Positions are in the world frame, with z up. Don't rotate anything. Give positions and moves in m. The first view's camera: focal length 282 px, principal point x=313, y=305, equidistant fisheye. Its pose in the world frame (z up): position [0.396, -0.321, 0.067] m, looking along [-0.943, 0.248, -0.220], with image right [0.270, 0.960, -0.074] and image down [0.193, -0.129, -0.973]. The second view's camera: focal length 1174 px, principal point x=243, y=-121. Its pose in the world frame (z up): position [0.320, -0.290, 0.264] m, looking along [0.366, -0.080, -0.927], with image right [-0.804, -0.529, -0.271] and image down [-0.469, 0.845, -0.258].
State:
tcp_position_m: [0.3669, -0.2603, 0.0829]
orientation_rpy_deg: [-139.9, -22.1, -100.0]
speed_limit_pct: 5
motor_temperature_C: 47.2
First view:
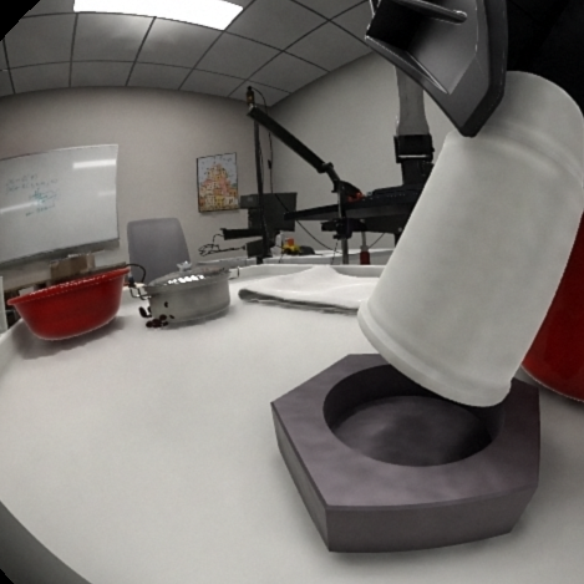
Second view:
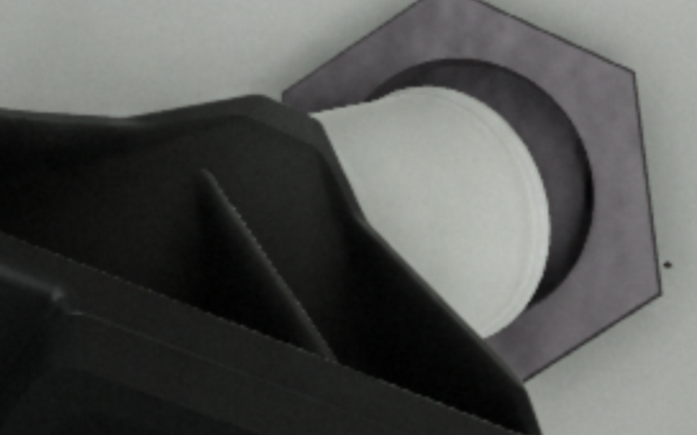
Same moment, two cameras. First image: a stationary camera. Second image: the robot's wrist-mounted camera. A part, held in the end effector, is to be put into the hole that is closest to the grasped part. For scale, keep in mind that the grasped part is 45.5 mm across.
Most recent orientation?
[-139.9, -22.1, -100.0]
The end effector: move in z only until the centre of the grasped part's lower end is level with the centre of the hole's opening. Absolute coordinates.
[0.3669, -0.2603, 0.0680]
